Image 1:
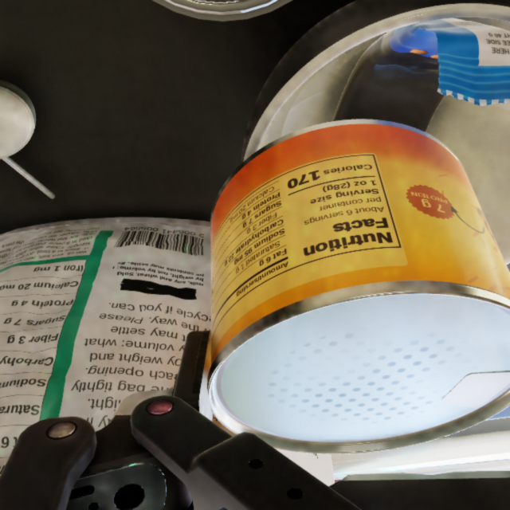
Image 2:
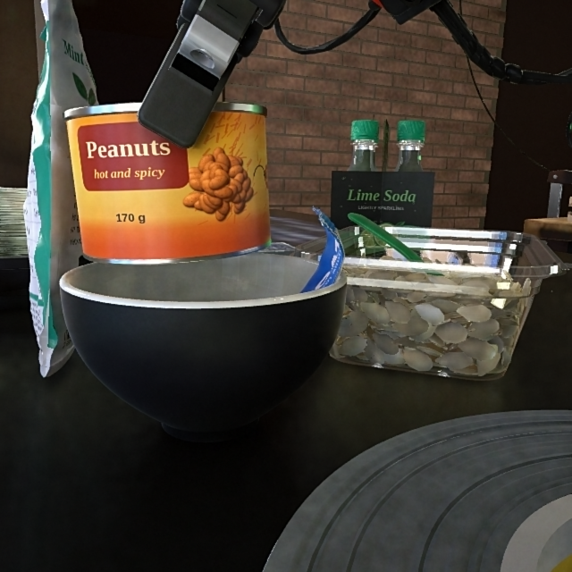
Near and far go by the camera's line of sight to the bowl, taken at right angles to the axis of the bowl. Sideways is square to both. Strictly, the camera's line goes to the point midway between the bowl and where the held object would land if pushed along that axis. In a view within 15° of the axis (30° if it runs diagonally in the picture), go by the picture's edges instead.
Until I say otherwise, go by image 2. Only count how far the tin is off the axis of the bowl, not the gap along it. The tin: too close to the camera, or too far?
Too far
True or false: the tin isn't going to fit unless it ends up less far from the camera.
True
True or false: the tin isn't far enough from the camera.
False
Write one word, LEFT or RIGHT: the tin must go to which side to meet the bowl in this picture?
RIGHT
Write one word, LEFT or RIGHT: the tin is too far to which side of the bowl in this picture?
LEFT
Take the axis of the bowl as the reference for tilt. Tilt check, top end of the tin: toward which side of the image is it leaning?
Left
